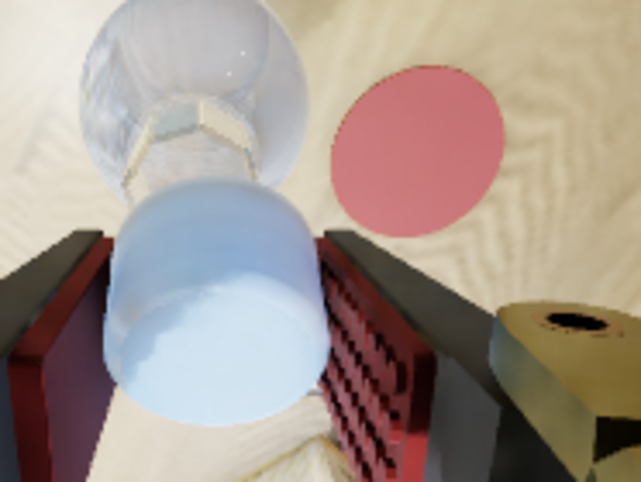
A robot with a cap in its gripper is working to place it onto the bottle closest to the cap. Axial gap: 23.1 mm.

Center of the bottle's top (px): (192, 195)
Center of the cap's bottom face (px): (214, 258)
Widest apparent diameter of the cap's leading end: 201 px
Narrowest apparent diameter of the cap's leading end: 157 px
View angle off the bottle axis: 21°
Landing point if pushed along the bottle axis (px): (212, 204)
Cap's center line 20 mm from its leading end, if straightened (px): (217, 324)
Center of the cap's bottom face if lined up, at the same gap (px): (191, 247)
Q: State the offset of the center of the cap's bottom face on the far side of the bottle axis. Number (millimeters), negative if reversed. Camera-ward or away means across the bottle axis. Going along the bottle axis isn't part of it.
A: 2
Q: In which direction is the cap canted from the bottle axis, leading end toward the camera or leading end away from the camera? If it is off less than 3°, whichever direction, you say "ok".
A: Toward
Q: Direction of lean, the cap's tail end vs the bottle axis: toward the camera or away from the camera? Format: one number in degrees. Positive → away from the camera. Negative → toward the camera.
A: 13
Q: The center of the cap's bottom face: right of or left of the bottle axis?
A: Right
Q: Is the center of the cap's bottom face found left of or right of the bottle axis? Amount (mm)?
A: Right, 4 mm
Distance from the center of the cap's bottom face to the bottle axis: 4 mm
